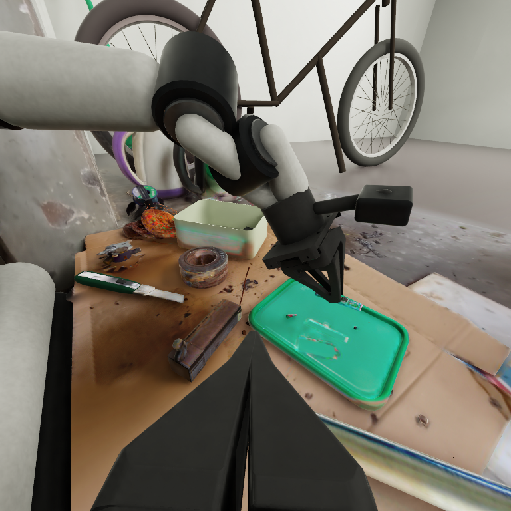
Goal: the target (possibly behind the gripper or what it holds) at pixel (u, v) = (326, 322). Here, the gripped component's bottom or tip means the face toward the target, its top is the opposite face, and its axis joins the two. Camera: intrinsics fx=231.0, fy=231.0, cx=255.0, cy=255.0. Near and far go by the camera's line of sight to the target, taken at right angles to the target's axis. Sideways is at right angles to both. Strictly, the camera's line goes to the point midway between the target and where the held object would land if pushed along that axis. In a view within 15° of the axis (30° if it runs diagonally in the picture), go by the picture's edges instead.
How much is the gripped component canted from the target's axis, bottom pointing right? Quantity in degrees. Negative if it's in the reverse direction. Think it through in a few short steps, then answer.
Bottom at (337, 300)
10 mm back along its center line: (338, 294)
If it were straight, that would be at (339, 294)
The difference has a component of 0.8 px left
At about 0.86 px/mm, that's 0.8 / 0.86 = 0.9 mm
Its top leans asin(0.9 / 10) = 5° that way, so its bottom points right
So: 5
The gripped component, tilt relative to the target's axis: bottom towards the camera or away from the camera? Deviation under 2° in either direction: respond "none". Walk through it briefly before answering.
Bottom at (337, 300)
10 mm back along its center line: (338, 294)
If it were straight, that would be at (339, 294)
The difference has a component of 0.4 px towards the camera
At about 0.5 px/mm, that's 0.4 / 0.5 = 0.8 mm
Its top leans asin(0.8 / 10) = 5° that way, so its bottom points away from the camera
So: away
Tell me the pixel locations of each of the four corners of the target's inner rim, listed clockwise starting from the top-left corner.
(247, 316), (297, 275), (407, 329), (377, 406)
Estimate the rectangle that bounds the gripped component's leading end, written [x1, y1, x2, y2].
[314, 290, 362, 311]
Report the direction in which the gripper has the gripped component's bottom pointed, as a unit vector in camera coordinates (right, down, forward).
[0.09, 0.82, 0.56]
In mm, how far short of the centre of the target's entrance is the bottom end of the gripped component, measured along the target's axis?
48.3 mm
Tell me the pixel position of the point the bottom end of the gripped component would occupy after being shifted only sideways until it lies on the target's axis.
(333, 297)
